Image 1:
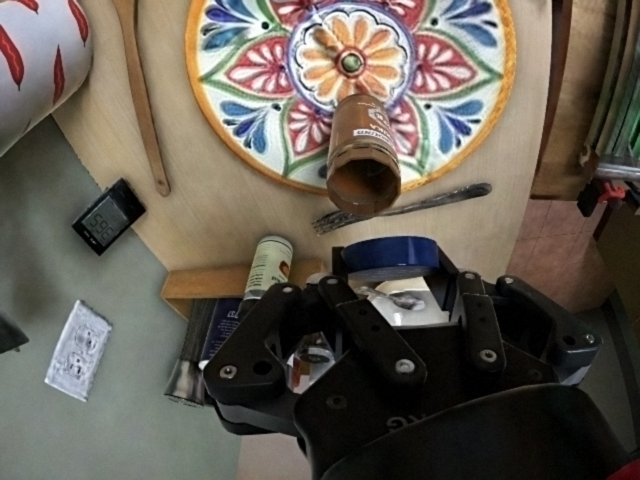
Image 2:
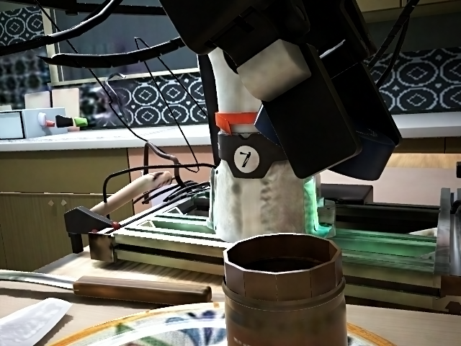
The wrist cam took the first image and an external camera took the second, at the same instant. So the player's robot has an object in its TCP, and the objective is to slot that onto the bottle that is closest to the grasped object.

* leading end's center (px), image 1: [389, 249]
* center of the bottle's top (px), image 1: [364, 188]
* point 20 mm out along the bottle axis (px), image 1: [365, 211]
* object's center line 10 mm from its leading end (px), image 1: [390, 268]
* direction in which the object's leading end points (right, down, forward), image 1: [-0.03, -0.96, 0.27]
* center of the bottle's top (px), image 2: [280, 250]
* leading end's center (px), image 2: [315, 148]
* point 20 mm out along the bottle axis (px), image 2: [278, 198]
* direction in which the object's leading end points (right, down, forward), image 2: [-0.36, 0.88, 0.32]
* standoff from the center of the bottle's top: 37 mm
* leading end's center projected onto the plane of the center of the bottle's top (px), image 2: [318, 242]
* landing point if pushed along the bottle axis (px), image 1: [384, 202]
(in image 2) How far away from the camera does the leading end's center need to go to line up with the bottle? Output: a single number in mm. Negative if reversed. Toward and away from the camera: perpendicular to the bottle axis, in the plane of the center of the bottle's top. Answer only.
-8
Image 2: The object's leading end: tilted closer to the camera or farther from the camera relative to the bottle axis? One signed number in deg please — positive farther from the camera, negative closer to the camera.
7
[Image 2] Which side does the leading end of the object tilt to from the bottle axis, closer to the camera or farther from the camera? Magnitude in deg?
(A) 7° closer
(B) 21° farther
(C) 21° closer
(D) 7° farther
D
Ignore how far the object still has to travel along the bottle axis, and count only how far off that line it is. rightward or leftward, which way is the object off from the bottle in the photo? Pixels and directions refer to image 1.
rightward
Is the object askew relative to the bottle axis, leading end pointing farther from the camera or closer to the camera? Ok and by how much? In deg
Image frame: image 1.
closer, 27°
